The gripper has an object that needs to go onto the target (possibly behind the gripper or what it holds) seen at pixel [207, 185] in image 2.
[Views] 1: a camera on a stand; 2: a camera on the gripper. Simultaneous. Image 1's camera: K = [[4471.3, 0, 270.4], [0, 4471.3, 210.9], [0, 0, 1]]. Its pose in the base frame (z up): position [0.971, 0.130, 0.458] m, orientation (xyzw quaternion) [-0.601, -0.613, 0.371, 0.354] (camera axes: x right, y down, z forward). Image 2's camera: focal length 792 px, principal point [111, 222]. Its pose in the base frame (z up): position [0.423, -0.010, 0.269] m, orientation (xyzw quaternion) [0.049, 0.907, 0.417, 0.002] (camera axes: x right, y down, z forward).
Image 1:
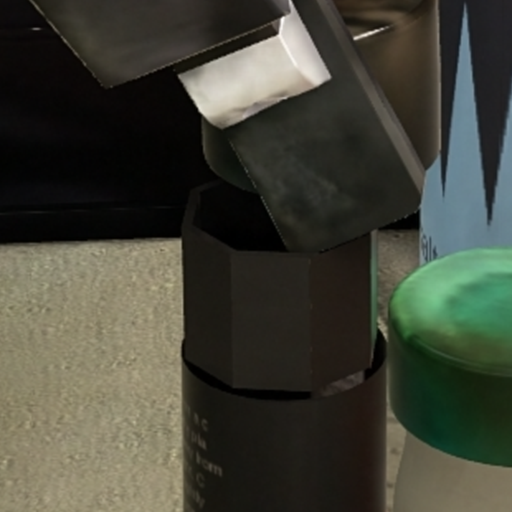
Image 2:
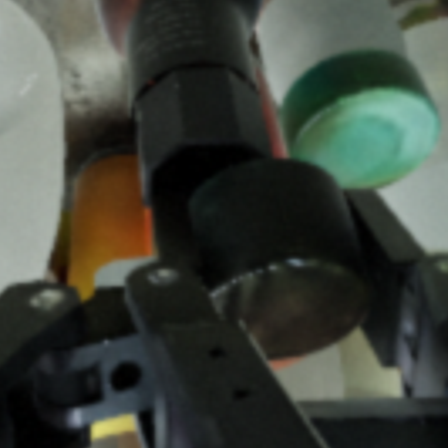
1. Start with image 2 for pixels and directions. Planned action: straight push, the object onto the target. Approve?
No. Move the object 10 mm to the left and 7 mm nearer to the camera. Then slide it straight on.
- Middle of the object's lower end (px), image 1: [322, 147]
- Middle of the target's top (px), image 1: [279, 211]
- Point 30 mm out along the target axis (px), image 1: [277, 21]
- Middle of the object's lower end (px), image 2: [262, 216]
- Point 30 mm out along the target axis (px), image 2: [226, 304]
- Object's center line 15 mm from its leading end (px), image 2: [274, 272]
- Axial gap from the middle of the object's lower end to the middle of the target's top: 5 mm
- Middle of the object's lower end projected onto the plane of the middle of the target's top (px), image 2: [258, 199]
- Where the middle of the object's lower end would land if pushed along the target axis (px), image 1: [322, 175]
